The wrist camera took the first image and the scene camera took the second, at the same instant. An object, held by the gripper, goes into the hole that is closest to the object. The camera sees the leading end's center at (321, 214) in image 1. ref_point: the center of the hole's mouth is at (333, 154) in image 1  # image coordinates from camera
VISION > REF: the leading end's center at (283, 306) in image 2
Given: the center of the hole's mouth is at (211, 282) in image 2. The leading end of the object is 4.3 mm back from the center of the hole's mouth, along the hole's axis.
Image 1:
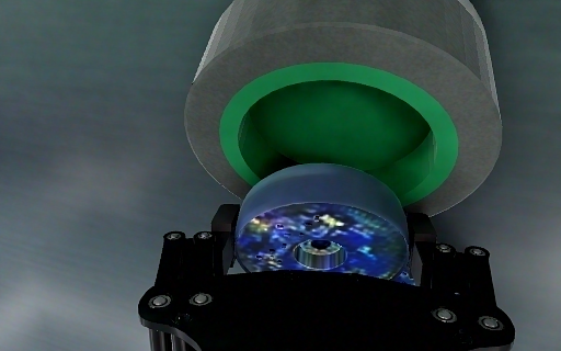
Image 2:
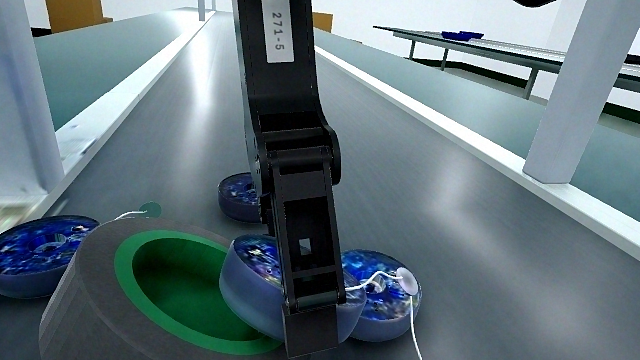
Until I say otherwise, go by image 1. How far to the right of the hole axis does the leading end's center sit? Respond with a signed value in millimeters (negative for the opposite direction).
-1.8

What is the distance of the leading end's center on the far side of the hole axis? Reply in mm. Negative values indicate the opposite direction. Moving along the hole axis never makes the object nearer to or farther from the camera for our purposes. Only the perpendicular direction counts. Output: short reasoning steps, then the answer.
Image 1: leading end at (321, 214), hole at (333, 154)
Image 2: leading end at (283, 306), hole at (211, 282)
Let g be the gap along the axis, d the offset away from image 1's camera, and s the offset to the right in image 1
s ≈ -1.8 mm
In image 1 it looks 24.3 mm out along the axis: 0.78 g + 0.62 d = 24.3
In image 2 it looks 33.5 mm across the axis (right is positive): 0.99 d - 0.16 s = 33.5
Solving: g = 4.5 mm, d = 33.5 mm
=> 33.5

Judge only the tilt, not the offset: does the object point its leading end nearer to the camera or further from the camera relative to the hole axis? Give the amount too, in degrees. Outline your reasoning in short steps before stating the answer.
Leading end at (321, 214)
20 mm back along its center line: (320, 256)
If it were straight, that would be at (315, 259)
The difference has a component of 2.9 px nearer to the camera
At about 1.16 px/mm, that's 2.9 / 1.16 = 2.5 mm
Its back end leans asin(2.5 / 20) = 7° that way, so its leading end points further from the camera
=> 7 deg further

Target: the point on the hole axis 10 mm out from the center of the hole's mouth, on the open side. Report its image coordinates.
(330, 177)

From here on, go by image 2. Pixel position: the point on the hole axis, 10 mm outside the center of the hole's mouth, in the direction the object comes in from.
(222, 264)

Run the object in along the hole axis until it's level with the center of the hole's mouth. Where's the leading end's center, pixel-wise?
(279, 313)

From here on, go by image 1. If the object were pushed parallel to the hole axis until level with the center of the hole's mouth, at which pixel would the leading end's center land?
(322, 205)
